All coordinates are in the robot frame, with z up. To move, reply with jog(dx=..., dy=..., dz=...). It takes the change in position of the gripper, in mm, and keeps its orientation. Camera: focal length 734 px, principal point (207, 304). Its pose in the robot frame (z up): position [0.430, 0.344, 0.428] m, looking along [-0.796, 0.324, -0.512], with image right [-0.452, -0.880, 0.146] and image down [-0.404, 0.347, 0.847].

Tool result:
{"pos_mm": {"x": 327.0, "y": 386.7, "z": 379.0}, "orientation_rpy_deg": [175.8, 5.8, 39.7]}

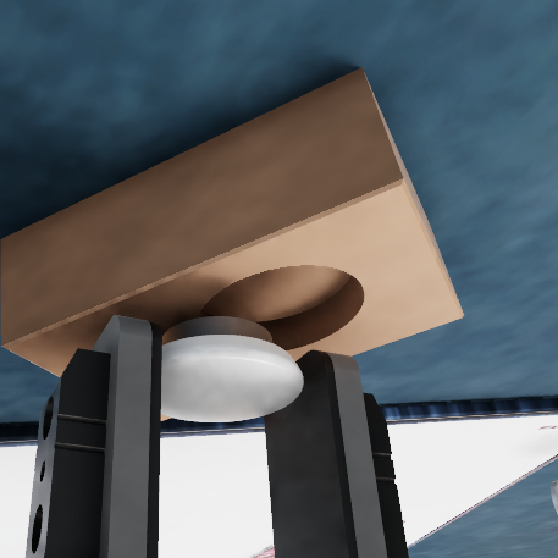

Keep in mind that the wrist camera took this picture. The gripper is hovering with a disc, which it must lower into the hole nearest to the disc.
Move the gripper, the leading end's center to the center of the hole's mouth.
jog(dx=-5.4, dy=-10.8, dz=-4.1)
